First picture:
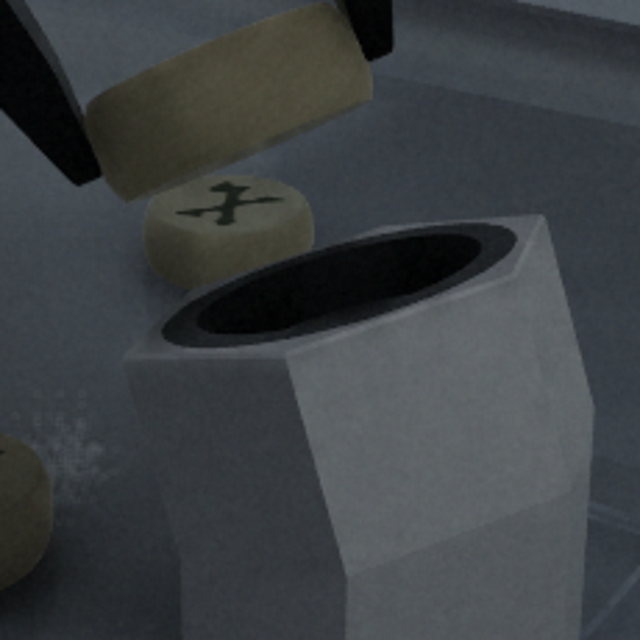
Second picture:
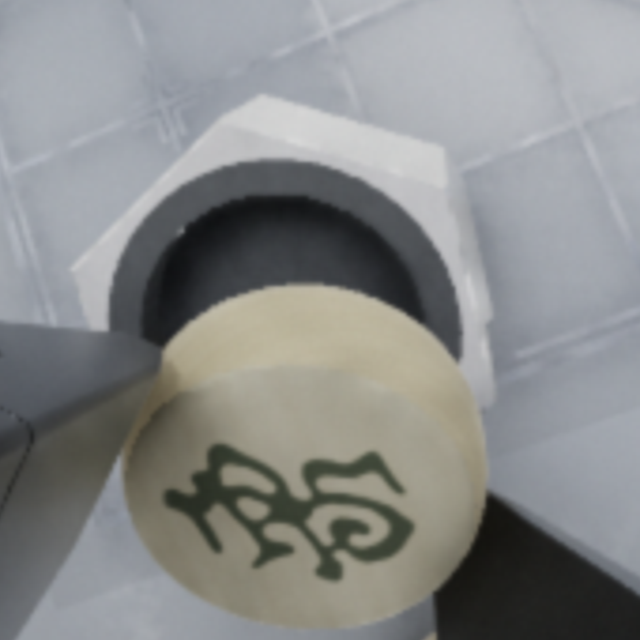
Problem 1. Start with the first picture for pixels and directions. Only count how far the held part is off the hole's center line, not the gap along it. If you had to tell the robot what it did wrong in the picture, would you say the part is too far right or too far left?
I'd say it's too far left.

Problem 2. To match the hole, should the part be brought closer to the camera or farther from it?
Farther

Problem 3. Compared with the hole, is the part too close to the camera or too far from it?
Too close

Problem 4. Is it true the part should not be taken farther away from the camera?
No

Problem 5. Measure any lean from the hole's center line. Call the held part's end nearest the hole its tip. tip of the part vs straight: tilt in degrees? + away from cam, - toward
-10°

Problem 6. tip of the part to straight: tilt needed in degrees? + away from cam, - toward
+10°

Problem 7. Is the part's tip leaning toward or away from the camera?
It's leaning toward the camera.

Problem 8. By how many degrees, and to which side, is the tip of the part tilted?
8° to the right

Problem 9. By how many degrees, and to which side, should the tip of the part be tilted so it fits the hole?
8° to the left
